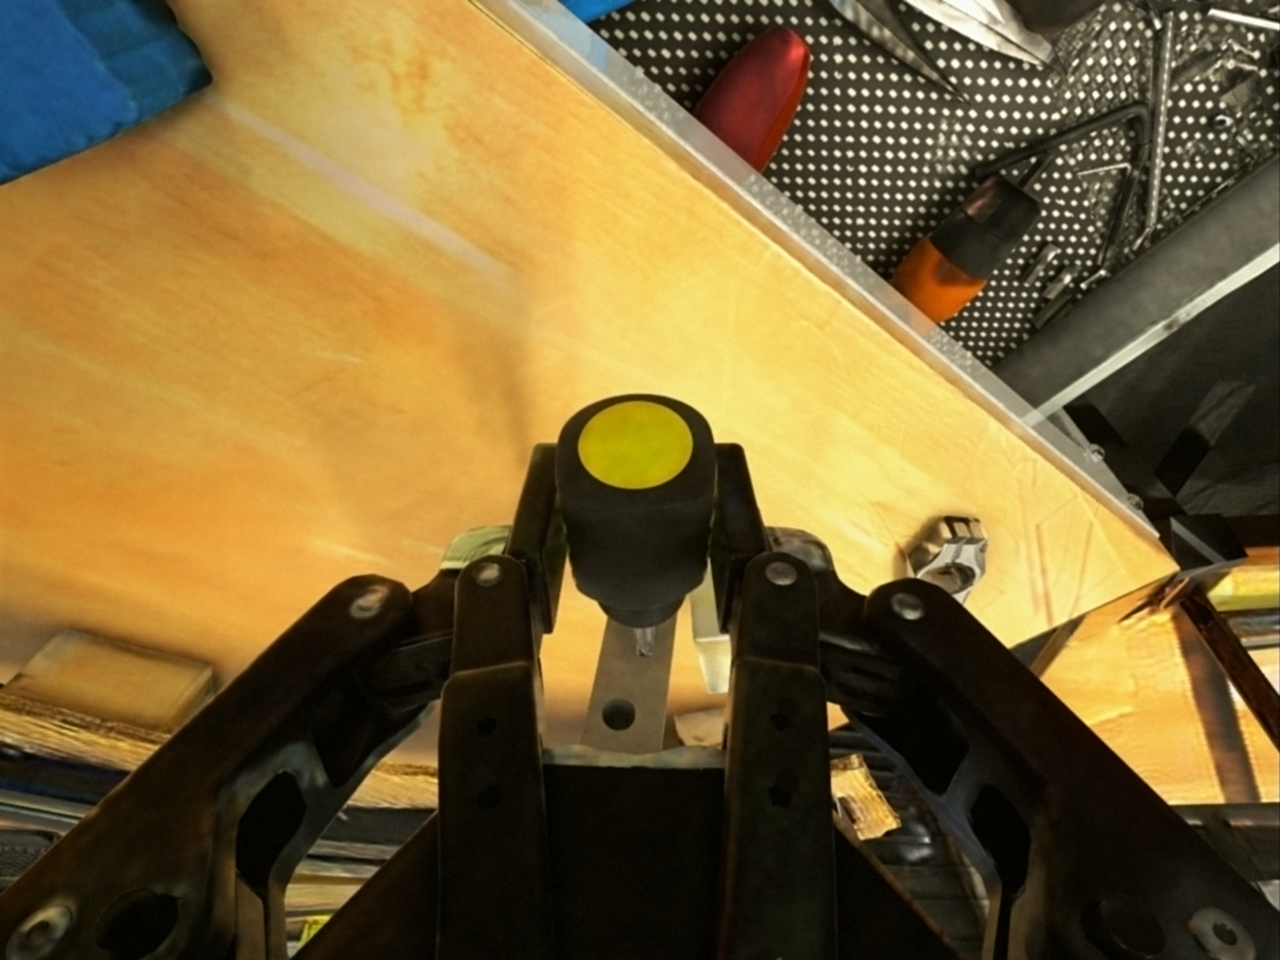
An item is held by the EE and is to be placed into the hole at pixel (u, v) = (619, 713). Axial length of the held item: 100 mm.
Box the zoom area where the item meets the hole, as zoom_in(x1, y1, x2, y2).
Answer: zoom_in(550, 590, 740, 780)
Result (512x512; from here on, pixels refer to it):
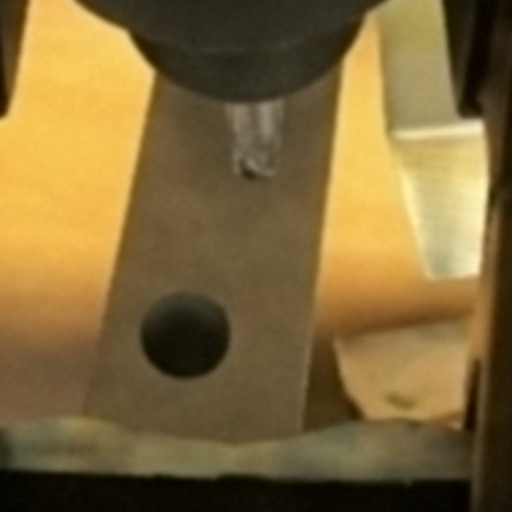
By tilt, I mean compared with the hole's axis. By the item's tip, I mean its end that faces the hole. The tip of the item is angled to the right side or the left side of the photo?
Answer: It is angled to the right side.
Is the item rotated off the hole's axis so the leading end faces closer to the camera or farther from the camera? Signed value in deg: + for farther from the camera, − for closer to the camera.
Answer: 7.1
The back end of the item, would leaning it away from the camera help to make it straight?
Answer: Yes
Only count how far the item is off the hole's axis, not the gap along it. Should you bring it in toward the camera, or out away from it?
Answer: In toward the camera
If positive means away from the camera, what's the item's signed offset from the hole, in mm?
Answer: +17 mm
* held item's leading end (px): (258, 176)
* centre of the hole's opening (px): (186, 333)
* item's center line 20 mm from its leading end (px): (254, 98)
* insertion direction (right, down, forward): [-0.06, 0.71, 0.70]
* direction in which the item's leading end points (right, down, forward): [0.03, 0.62, 0.78]
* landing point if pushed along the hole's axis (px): (255, 198)
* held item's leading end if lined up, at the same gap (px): (187, 313)
